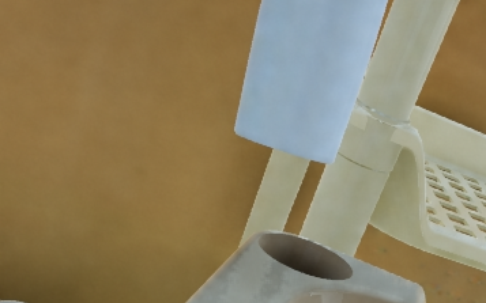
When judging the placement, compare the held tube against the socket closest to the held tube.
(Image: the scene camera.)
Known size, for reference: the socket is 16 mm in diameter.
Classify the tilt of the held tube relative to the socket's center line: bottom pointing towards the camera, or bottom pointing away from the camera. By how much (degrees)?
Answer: Towards, 9.8 degrees
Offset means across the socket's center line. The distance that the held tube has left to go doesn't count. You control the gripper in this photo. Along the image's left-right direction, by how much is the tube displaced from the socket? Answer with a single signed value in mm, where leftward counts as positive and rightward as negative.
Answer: +9 mm
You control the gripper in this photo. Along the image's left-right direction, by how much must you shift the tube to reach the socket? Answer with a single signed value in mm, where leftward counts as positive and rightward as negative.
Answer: -9 mm
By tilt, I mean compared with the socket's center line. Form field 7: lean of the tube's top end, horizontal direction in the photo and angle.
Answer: Left, 4.9°
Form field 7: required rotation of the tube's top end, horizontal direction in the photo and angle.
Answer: Right, 4.9°
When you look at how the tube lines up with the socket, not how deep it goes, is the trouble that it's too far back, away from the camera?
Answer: No
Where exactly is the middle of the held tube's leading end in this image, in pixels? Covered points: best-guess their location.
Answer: [284, 148]
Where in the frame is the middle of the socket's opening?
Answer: [306, 256]
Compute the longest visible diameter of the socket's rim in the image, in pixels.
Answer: 101 px
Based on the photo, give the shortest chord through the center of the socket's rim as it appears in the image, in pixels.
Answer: 33 px
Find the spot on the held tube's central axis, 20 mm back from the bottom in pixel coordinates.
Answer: [320, 18]
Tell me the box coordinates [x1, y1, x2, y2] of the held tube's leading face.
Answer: [233, 132, 333, 165]
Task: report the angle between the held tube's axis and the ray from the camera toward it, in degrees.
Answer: 86.4 degrees
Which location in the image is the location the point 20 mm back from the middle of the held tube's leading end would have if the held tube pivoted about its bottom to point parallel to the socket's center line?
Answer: [331, 22]
